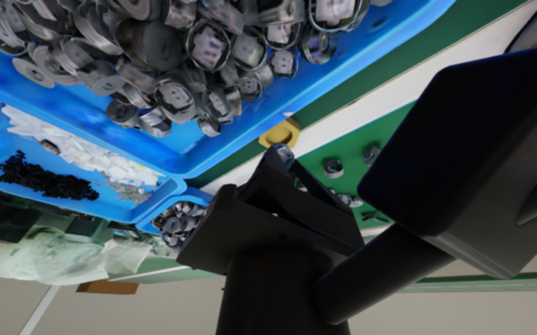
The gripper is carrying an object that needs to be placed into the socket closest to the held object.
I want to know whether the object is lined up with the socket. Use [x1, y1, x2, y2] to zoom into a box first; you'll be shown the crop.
[210, 100, 310, 200]
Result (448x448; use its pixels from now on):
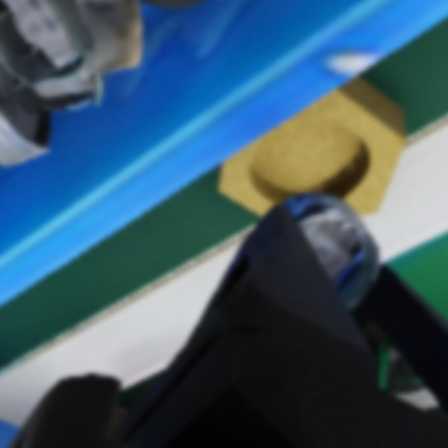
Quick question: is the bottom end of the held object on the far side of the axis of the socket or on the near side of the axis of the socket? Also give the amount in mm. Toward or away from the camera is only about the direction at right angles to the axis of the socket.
near side, 9.4 mm
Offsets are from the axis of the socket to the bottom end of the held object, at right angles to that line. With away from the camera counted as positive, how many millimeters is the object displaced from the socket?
-9.4 mm
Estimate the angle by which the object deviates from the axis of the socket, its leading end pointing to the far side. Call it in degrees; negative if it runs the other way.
+21.3
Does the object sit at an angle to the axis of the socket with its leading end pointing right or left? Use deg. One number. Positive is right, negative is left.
-10.3
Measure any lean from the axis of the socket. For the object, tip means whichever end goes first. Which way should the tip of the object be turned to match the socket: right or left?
Right
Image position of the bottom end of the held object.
[307, 249]
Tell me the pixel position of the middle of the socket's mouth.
[308, 167]
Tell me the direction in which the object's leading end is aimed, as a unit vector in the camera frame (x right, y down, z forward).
[-0.14, -0.49, 0.86]
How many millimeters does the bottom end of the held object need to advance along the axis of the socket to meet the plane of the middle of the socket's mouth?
38.3 mm
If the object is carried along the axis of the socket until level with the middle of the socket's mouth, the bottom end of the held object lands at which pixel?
[305, 140]
